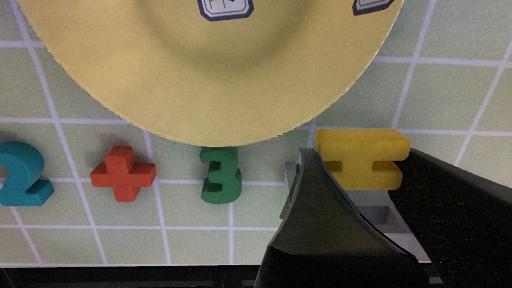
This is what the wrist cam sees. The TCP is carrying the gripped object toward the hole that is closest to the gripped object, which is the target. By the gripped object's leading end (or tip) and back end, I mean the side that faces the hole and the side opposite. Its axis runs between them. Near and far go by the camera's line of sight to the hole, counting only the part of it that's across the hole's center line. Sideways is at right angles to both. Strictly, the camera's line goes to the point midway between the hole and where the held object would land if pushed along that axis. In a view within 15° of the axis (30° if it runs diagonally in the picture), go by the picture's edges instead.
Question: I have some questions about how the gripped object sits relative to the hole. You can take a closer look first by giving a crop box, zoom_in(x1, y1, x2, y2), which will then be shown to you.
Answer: zoom_in(240, 50, 440, 250)
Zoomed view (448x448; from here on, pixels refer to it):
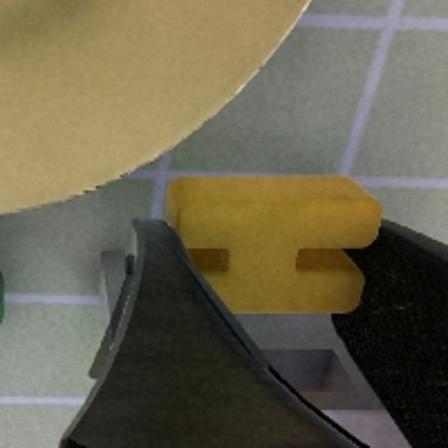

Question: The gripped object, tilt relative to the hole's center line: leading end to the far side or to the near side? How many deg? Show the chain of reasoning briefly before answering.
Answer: If it were straight, the gripped object would be seen about 55° from end-on
It's seen about 58° from end-on
Its back end leans 58 - 55 = 3° to the far side, so its leading end points to the near side
=> near side, 3°

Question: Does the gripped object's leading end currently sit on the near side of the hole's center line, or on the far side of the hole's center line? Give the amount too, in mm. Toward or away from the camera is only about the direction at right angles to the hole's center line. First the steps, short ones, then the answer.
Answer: Leading end at (252, 298), hole at (257, 369)
Gap along the axis ≈ 18.6 mm
Pushed straight in, it lands at (238, 372)
Its miss has a component of 8.6 px to the near side
Scale that way ≈ 3.3 px/mm
Offset = 8.6 / 3.3 = 2.6 mm
=> near side, 2.6 mm

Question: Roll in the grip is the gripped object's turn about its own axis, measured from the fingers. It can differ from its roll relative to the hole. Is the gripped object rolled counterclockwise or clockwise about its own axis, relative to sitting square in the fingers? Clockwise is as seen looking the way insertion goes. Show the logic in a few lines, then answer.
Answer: Across its leading end, its midline runs from (162, 298) to (342, 298)
Square in the fingers, that would run from (163, 300) to (339, 295)
So it's rolled about 3° clockwise
=> clockwise

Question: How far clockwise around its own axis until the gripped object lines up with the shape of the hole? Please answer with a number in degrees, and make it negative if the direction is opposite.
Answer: 0
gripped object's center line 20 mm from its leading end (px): (269, 200)
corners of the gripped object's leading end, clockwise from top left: (157, 282), (329, 282), (356, 315), (168, 315)
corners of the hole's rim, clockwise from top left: (166, 349), (333, 349), (358, 391), (176, 390)
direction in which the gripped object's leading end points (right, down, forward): [0.01, 0.90, 0.43]
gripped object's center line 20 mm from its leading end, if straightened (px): (270, 203)
